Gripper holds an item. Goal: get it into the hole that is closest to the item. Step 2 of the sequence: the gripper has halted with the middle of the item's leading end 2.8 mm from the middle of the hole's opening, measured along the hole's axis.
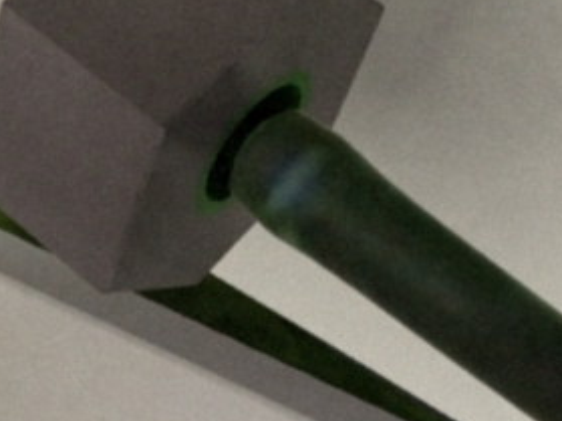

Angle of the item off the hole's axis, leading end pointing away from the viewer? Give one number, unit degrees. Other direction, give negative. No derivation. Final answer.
-1
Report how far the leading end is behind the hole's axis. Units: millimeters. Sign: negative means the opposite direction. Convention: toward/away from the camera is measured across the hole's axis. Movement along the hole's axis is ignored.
-7.9
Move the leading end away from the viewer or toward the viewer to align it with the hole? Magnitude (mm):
7.9 mm away
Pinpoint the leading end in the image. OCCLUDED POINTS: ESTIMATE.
x=253, y=144
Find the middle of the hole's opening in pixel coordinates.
x=254, y=143
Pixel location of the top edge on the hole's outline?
x=298, y=85
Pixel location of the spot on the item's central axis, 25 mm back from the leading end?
x=389, y=247
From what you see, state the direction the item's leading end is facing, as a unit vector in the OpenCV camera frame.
[-0.78, -0.56, 0.27]
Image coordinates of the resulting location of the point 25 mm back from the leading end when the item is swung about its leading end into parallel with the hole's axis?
x=388, y=247
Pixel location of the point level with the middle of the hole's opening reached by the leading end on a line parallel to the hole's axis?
x=239, y=133
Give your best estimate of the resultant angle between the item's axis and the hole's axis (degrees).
1
